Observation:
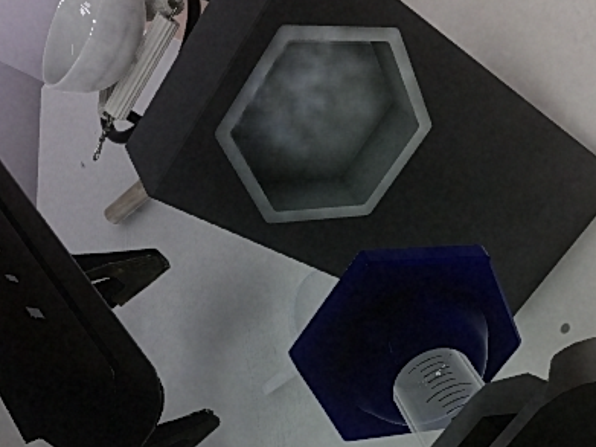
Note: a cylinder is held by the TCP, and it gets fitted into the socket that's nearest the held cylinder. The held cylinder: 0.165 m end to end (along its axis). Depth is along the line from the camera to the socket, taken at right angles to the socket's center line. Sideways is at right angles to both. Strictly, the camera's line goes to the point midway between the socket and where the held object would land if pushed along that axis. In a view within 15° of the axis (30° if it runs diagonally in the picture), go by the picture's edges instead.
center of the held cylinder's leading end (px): (406, 341)
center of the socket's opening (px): (329, 129)
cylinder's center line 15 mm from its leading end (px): (429, 377)
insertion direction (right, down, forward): [-0.43, -0.61, 0.67]
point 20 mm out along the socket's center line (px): (355, 158)
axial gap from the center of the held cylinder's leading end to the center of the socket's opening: 89 mm
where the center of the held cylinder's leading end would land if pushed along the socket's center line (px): (283, 172)
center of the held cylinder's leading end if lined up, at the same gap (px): (468, 288)
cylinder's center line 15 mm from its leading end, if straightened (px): (435, 380)
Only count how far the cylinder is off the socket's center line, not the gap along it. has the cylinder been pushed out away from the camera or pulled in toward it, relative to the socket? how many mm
pushed out away from the camera, 1 mm
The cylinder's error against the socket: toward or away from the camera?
Away
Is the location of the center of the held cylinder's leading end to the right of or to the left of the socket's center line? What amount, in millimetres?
20 mm left
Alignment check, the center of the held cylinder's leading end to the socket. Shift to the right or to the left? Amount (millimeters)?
20 mm right
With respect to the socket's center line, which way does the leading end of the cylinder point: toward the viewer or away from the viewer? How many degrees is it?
7° away
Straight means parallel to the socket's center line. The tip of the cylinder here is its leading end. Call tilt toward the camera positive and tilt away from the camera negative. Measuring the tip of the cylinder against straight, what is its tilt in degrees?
-7°
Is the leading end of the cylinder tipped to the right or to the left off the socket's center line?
right
